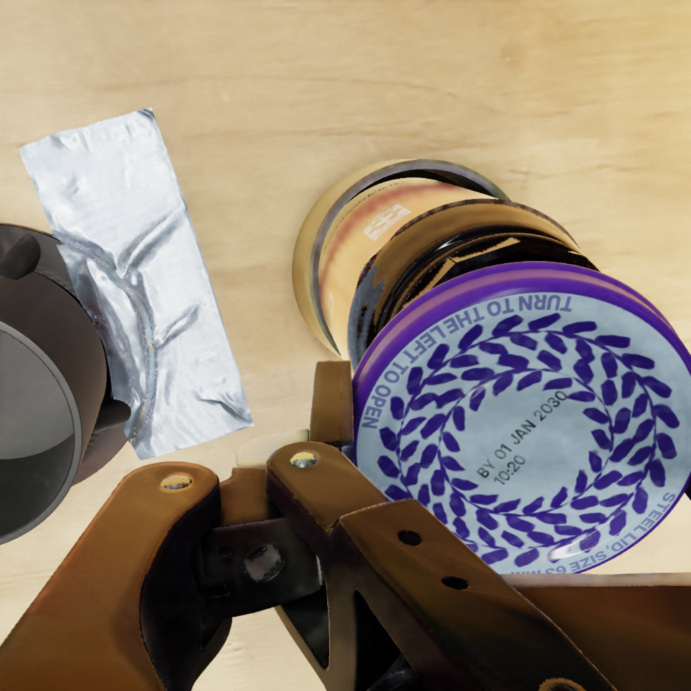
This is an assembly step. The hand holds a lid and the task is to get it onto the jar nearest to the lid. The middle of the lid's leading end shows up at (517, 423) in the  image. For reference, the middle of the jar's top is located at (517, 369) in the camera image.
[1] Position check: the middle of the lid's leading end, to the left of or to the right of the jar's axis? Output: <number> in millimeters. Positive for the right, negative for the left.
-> -12

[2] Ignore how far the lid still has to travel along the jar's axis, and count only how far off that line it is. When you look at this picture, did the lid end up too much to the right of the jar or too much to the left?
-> left

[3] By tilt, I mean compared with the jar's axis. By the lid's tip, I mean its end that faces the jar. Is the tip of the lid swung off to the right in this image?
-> Yes.

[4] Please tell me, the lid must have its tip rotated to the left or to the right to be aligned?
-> To the left.

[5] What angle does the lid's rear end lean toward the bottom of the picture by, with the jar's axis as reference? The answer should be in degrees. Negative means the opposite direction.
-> 10

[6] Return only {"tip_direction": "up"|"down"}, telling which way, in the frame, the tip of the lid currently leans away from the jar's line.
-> {"tip_direction": "up"}

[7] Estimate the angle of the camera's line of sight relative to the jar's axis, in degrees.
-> 26

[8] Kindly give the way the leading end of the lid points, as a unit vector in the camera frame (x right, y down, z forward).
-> [0.00, -0.44, 0.90]

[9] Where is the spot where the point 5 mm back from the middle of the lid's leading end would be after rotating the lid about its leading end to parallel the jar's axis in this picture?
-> (526, 433)

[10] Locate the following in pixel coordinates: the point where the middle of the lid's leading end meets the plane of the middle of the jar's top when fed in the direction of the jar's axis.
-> (467, 370)

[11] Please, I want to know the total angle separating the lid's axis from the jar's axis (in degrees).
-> 13
